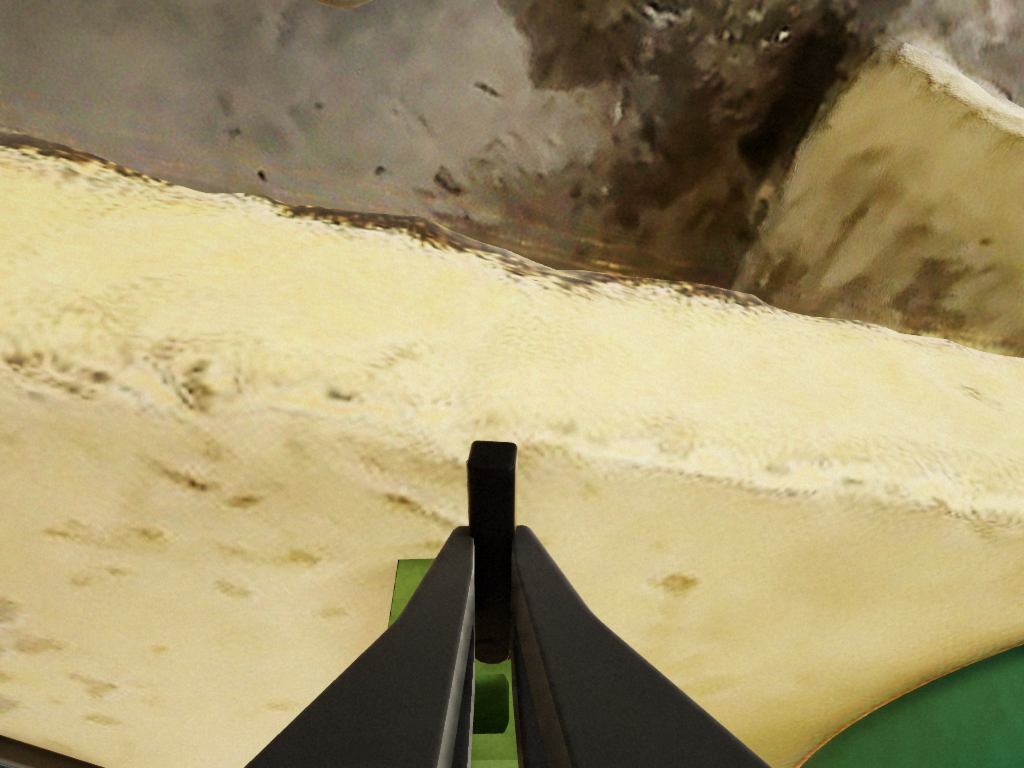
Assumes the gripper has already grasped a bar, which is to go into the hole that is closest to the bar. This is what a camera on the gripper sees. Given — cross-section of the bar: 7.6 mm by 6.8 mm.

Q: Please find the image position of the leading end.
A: (494, 648)
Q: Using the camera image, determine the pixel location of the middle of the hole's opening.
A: (477, 703)
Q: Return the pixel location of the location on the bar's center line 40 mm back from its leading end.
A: (492, 485)
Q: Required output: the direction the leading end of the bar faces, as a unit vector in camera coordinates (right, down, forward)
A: [-0.01, 0.83, 0.56]
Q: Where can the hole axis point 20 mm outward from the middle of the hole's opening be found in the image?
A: (467, 650)
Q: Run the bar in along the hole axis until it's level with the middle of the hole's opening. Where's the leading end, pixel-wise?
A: (500, 689)
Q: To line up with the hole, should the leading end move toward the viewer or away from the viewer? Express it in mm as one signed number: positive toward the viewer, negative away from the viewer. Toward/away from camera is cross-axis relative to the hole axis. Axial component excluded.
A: +1.7
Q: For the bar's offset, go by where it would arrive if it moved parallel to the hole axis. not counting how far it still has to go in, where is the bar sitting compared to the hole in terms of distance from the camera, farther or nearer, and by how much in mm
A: farther, 1.7 mm
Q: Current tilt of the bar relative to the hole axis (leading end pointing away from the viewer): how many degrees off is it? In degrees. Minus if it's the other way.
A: -5.5
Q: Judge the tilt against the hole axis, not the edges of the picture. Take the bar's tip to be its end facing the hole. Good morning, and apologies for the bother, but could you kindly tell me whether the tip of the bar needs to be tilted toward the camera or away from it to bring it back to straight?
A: Away
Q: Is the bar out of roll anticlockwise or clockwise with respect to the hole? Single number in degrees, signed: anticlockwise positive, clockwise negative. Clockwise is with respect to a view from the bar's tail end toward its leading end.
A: -4.7
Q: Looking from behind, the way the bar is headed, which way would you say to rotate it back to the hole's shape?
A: Counterclockwise.
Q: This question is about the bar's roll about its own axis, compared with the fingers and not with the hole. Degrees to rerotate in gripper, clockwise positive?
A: -7.3°
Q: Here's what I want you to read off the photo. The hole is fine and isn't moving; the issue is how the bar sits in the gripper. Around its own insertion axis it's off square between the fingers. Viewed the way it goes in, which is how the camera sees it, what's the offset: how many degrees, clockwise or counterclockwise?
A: 7.3 degrees clockwise
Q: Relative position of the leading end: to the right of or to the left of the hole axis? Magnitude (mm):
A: Right, 4.8 mm
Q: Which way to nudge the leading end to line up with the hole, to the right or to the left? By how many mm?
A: Left, 4.8 mm
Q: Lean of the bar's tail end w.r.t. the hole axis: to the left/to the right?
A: Right
